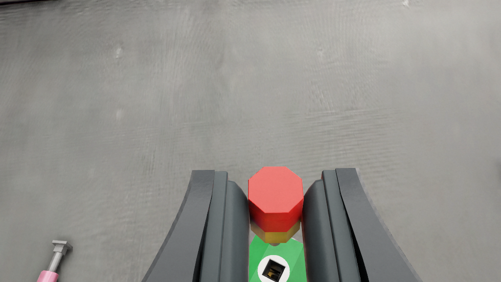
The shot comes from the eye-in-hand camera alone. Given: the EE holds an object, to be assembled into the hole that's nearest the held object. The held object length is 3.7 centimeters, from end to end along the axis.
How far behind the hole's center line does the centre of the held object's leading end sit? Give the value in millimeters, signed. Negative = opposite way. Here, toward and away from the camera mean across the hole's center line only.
3.5
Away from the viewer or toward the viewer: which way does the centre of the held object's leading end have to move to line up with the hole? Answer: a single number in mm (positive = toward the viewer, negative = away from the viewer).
3.5
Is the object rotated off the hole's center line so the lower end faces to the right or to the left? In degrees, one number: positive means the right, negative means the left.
-1
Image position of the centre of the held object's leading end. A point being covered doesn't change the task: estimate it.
(274, 241)
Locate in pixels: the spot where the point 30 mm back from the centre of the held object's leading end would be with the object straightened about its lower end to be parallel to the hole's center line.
(274, 201)
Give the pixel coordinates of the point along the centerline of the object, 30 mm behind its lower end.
(275, 200)
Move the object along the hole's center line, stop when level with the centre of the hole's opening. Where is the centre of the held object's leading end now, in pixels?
(274, 262)
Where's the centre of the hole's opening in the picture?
(273, 270)
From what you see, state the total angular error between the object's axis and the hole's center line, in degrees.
1°
